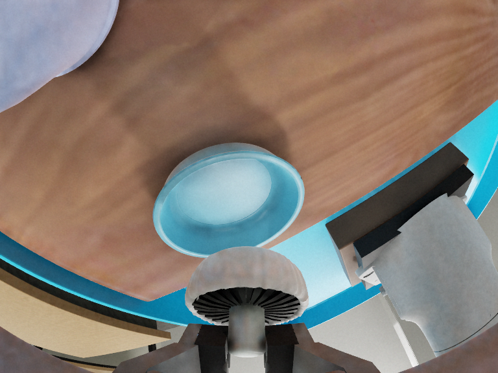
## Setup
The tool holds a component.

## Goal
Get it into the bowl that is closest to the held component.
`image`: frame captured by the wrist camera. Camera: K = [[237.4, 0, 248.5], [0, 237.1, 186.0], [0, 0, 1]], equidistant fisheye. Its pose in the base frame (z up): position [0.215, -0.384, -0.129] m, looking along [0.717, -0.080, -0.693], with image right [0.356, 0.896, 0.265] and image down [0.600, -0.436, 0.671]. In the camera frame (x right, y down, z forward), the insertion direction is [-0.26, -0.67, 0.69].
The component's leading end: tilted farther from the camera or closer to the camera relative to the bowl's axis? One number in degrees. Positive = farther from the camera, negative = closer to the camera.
8
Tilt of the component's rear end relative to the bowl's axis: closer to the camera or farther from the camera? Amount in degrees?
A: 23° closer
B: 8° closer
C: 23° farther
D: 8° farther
B
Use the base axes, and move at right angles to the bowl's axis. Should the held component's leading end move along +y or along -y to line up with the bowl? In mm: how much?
+y, 1.1 mm
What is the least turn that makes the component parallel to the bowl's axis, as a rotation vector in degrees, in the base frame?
[-12, 11, 0]
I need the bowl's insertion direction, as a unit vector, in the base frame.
[0.00, 0.00, -1.00]
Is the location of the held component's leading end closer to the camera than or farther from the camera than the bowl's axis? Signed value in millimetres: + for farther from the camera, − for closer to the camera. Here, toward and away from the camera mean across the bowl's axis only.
2.6
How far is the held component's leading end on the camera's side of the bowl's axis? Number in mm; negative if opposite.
-2.6
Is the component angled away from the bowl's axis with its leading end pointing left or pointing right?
Right
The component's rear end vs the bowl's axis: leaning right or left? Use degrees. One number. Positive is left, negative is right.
15
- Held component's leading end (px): x=247, y=269
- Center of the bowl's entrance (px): x=232, y=217
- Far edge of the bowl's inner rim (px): x=242, y=251
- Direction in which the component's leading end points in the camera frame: [0.00, -0.62, 0.78]
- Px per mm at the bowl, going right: 2.1
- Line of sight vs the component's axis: 59°
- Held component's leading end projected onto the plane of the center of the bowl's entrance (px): x=232, y=221
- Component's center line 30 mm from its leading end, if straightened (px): x=269, y=338
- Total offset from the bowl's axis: 2.6 mm
